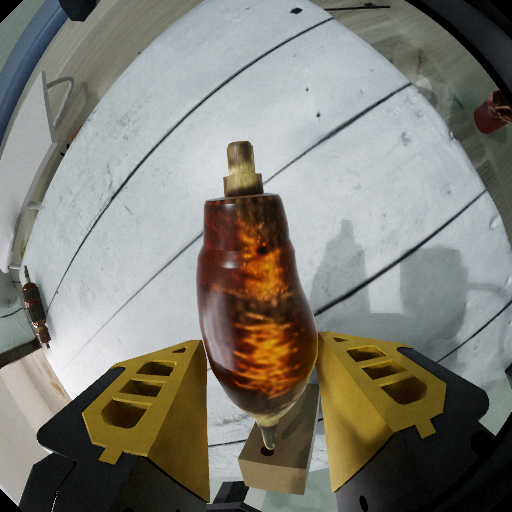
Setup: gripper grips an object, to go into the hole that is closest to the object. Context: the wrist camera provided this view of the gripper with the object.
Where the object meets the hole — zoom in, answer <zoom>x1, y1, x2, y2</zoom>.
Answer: <zoom>230, 380, 330, 480</zoom>
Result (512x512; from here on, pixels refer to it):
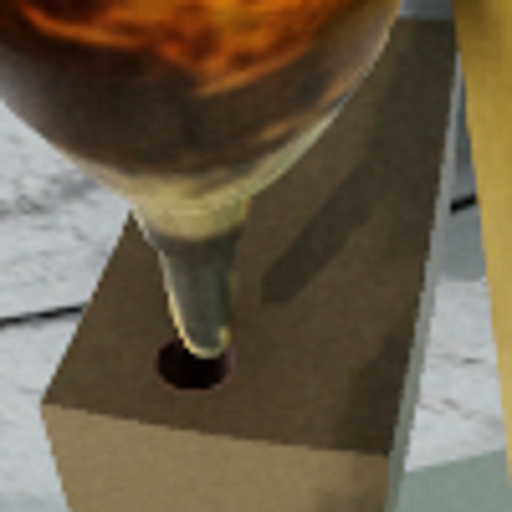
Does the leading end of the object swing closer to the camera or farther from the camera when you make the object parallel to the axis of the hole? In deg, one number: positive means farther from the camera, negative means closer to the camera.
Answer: -10
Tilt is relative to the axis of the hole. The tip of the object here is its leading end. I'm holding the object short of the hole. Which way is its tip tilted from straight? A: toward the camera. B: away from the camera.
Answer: B
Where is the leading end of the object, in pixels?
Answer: (208, 339)
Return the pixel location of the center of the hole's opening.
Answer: (194, 361)
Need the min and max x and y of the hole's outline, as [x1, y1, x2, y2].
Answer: [156, 333, 234, 390]
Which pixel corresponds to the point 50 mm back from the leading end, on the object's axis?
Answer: (174, 98)
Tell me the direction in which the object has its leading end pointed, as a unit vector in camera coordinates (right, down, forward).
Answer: [0.10, 0.95, 0.30]
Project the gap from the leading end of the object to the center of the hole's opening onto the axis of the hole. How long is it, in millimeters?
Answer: 5 mm
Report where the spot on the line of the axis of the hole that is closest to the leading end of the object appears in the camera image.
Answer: (192, 341)
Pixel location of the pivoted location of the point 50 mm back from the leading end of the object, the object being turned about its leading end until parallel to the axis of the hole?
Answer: (176, 33)
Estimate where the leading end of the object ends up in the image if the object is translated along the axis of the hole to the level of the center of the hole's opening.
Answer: (211, 360)
